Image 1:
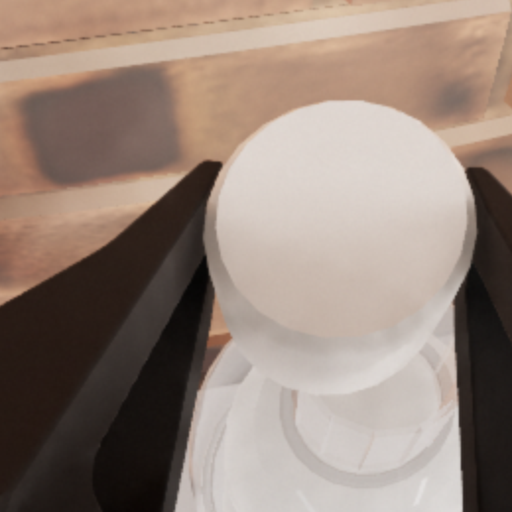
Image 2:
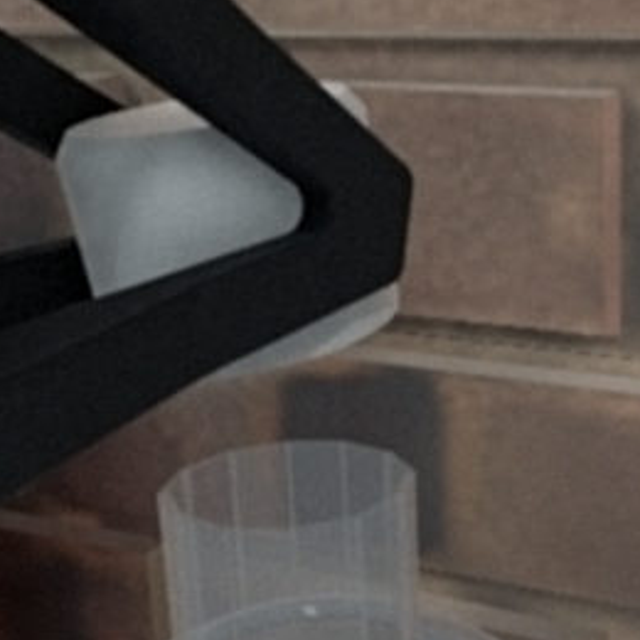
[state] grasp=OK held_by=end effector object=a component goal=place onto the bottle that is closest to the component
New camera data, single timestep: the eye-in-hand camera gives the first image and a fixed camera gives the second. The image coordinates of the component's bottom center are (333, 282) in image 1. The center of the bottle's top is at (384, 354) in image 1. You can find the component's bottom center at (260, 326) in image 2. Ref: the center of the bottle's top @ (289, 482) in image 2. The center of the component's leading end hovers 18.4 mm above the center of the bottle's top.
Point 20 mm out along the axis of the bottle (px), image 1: (400, 307)
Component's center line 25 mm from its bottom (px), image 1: (340, 226)
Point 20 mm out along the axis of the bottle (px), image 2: (279, 333)
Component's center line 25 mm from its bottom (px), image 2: (214, 141)
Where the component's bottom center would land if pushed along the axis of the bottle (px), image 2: (269, 453)
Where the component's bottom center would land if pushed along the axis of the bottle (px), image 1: (325, 328)
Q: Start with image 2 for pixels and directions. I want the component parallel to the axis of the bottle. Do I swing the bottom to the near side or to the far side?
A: Near side
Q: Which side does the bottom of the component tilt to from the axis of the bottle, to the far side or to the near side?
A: Far side
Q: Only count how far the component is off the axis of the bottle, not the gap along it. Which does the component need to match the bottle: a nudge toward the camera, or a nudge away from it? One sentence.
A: It needs a nudge toward the camera.
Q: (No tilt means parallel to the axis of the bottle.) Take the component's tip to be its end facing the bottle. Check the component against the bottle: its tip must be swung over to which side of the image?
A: Left
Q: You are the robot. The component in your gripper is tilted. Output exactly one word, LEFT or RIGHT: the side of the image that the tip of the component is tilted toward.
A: RIGHT
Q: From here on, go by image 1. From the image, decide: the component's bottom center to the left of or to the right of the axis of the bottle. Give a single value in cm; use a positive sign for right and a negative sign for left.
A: -1.13
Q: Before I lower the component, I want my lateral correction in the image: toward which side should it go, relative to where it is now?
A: The right.
